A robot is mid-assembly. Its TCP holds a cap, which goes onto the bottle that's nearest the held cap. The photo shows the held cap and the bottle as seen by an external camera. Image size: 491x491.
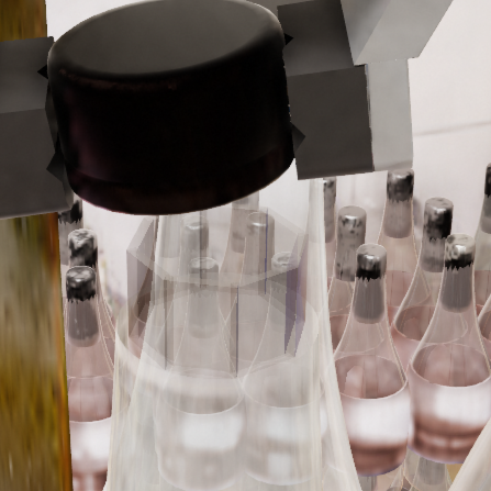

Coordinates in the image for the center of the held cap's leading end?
(181, 160)
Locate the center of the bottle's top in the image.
(218, 241)
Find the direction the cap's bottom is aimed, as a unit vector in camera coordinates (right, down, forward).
[0.14, 0.88, 0.46]
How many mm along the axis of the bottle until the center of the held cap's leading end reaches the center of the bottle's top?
12 mm
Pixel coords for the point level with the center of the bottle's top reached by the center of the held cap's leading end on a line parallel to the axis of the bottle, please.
(182, 242)
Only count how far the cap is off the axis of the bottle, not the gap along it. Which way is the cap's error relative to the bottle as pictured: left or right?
Left
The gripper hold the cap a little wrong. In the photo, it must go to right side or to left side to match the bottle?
Right side
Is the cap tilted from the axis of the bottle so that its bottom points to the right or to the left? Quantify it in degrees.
7.4° right
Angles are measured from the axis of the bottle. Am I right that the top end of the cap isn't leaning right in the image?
Yes
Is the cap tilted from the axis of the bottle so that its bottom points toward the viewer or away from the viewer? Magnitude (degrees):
0.4° away
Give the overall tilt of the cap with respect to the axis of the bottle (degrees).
7.4
